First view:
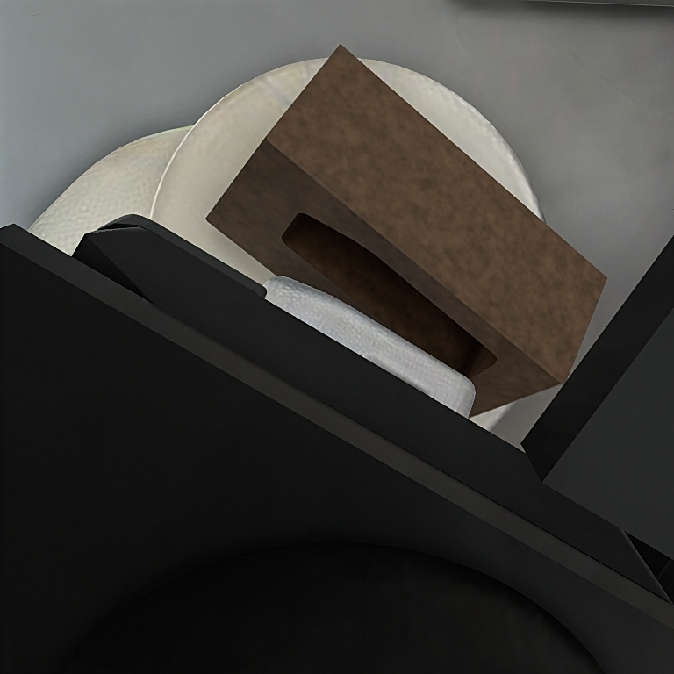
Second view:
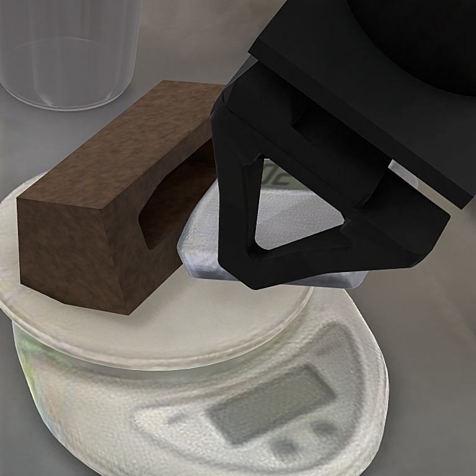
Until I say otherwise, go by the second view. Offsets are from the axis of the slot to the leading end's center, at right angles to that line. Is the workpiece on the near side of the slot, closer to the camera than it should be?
No
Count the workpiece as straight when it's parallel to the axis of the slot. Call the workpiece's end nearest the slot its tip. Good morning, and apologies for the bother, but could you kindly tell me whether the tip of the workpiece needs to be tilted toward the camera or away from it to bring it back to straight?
Away
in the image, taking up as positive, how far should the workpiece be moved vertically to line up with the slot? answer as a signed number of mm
+6.1 mm
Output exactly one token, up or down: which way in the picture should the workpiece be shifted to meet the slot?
up
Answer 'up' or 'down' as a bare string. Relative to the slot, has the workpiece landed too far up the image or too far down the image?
down
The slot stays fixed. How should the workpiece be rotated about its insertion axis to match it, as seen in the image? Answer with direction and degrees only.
clockwise 7 degrees
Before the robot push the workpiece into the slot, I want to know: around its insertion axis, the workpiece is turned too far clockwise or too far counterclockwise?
Too far counterclockwise
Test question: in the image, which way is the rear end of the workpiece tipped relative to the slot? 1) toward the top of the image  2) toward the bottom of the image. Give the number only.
1
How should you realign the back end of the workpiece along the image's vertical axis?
Tilt it down
